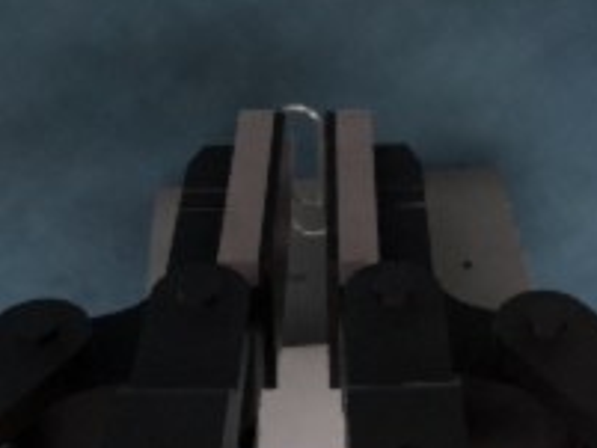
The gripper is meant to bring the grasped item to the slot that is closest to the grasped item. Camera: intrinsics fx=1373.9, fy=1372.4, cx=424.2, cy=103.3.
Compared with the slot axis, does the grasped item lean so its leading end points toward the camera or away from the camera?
Away

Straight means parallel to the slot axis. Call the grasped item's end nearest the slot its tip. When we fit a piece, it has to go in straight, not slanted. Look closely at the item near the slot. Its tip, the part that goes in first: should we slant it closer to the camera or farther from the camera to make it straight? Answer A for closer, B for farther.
A

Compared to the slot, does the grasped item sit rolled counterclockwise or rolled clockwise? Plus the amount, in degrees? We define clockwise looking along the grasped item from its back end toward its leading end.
Clockwise, 20°

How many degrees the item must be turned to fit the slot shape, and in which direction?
20° counterclockwise

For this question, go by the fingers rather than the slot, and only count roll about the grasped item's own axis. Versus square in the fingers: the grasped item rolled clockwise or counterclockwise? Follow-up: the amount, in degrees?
Clockwise, 16°

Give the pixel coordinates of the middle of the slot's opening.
[280, 279]

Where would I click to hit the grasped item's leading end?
[309, 233]

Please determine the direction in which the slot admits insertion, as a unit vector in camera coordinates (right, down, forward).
[-0.01, 0.83, 0.56]

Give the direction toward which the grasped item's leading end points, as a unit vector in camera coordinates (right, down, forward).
[-0.03, 0.71, 0.71]

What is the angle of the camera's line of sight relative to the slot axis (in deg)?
49°

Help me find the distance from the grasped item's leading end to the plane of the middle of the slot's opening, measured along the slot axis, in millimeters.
10 mm

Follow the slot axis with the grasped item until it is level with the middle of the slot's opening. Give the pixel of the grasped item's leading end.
[311, 279]

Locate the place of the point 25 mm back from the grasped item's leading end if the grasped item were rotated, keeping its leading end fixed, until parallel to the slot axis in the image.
[302, 103]
